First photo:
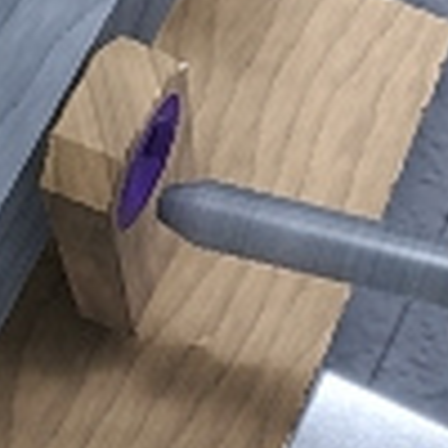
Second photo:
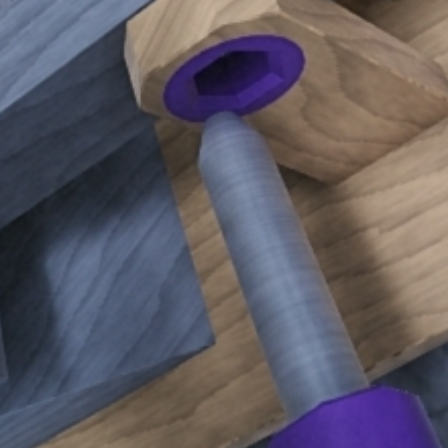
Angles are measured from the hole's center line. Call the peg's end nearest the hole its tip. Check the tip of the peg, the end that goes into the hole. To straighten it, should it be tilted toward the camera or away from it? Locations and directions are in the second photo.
Toward the camera
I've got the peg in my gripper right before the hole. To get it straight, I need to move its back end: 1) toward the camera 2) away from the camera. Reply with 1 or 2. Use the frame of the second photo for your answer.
2
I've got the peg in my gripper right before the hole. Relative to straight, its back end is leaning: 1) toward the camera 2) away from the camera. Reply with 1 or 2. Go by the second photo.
1
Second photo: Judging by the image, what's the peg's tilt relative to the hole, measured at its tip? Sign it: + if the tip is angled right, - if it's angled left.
-2°
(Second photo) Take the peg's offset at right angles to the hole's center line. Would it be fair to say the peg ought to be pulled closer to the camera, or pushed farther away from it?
pulled
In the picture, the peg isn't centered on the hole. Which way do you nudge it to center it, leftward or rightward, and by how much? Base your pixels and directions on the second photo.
Rightward, 3 mm
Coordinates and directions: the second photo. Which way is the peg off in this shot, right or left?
It's off to the left.
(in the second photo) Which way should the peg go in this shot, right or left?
It should go right.
